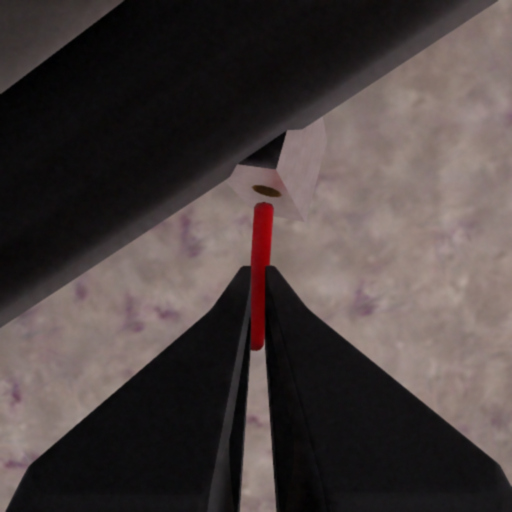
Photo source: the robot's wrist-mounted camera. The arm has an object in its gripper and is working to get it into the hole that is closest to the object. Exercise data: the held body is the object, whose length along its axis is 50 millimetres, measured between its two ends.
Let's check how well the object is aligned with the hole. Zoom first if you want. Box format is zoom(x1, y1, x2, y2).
zoom(190, 160, 350, 320)
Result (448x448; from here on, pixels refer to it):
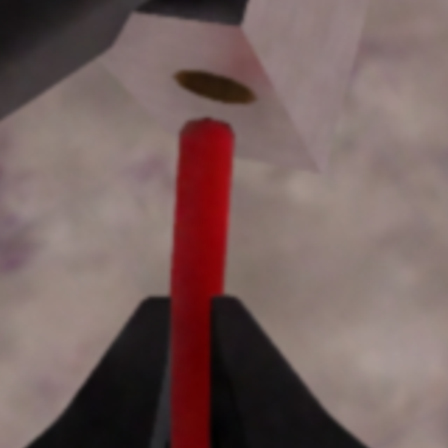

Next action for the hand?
Swing the object's back end 12 degrees left and 15 degrees closer to the camera, pivoting on its leading end. Move the object 3 mm closer to the camera. Then guide it straight in.

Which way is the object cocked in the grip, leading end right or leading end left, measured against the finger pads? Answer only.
Right

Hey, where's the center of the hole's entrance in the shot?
(215, 87)

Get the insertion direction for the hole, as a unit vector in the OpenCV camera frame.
[0.27, -0.96, 0.10]

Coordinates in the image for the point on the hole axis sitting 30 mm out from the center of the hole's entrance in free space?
(141, 350)

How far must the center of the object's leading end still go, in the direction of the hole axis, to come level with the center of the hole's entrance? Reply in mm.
3 mm

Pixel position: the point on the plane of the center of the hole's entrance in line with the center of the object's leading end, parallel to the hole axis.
(214, 95)

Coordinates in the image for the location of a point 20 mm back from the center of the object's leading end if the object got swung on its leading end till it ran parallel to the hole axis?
(160, 287)

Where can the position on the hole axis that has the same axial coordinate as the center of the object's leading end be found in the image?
(208, 110)

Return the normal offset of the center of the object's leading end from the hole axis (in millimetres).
3
